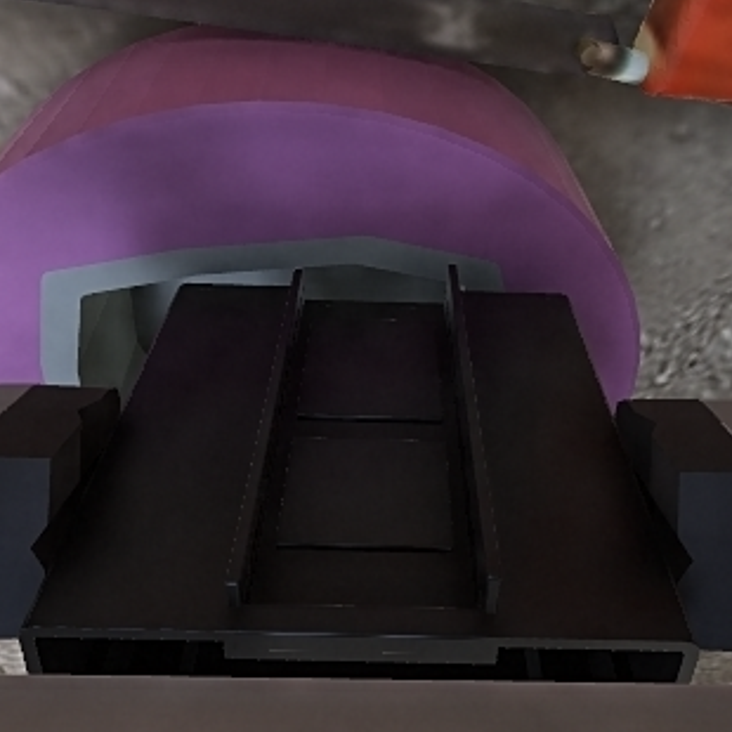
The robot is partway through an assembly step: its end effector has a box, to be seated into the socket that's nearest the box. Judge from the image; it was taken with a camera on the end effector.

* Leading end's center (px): [370, 433]
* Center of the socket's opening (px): [284, 410]
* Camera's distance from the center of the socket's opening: 14.1 cm
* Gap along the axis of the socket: 8.3 mm
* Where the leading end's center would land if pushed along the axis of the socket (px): [368, 389]
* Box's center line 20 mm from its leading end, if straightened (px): [375, 567]

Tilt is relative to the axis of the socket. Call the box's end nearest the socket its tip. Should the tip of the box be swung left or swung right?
It should be swung left.

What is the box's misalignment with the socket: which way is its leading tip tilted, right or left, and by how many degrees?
Right, 4 degrees

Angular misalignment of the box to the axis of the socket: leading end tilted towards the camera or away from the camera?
Away

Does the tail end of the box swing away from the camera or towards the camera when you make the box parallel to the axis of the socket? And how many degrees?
7° away

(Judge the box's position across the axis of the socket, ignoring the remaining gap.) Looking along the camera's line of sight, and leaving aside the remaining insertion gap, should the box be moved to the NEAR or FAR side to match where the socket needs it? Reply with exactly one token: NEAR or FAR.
FAR
